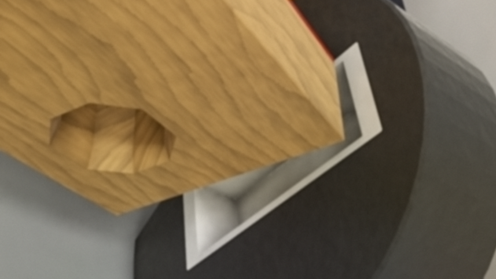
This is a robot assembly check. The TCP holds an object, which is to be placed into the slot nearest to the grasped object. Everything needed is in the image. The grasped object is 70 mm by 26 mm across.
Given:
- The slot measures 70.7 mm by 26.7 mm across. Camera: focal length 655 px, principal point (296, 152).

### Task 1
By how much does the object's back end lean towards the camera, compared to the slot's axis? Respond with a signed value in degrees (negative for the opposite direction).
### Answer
16
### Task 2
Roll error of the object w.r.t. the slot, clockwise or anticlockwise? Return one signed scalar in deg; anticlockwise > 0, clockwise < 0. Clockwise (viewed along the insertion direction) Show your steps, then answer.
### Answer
Across its leading end, its midline runs from (119, 176) to (339, 98)
Matched to the slot, that would run from (119, 186) to (337, 87)
So it's rolled about 6° clockwise
Final answer: -6
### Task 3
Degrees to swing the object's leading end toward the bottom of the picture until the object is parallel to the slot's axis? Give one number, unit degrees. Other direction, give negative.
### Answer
-13
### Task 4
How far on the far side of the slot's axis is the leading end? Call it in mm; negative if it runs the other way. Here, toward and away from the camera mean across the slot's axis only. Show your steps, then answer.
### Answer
Leading end at (222, 139), slot at (266, 163)
Gap along the axis ≈ 19.1 mm
Pushed straight in, it lands at (274, 161)
Its miss has a component of 6.6 px nearer to the camera
Scale that way ≈ 2.0 px/mm
Offset = 6.6 / 2.0 = 3.3 mm
Final answer: -3.3
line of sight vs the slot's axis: 55°
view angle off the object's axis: 45°
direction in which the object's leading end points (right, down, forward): [0.45, 0.45, 0.77]
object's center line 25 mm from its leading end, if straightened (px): (142, 106)
